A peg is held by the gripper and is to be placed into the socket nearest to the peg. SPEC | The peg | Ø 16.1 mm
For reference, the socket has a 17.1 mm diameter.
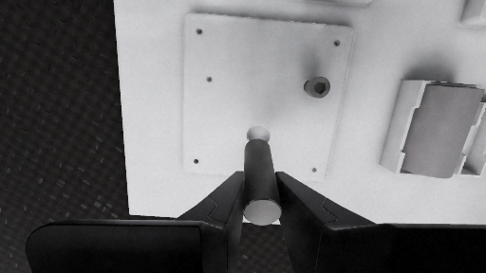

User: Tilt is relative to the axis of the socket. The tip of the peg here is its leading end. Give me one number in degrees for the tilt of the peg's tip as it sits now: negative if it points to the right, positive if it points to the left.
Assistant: -4°

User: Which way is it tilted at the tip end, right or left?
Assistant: right

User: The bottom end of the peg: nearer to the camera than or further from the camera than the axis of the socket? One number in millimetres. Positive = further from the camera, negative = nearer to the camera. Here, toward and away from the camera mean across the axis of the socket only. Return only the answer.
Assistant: 1

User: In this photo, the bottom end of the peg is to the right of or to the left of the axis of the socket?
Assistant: Left

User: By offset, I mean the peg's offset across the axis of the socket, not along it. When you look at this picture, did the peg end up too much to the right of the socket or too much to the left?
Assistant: left

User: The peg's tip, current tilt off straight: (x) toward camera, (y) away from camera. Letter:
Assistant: x

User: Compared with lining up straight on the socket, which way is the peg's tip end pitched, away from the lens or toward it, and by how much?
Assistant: Toward the lens, 13°

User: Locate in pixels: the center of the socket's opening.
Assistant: [258, 135]

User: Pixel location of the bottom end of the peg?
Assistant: [257, 149]

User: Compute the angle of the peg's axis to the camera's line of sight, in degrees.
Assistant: 32°

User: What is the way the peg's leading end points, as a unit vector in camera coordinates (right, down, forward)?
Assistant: [0.02, -0.48, 0.88]

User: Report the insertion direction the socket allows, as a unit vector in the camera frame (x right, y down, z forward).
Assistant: [0.00, -0.26, 0.97]

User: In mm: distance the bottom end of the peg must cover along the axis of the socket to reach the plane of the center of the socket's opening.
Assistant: Can't tell exactly from this far: roughly 20 to 37 mm. A closer look would settle it.

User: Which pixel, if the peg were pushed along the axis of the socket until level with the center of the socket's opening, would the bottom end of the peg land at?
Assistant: [254, 138]

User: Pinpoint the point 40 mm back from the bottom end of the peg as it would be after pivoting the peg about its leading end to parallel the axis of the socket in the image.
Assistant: [263, 179]

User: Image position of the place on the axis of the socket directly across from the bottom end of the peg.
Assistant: [261, 146]
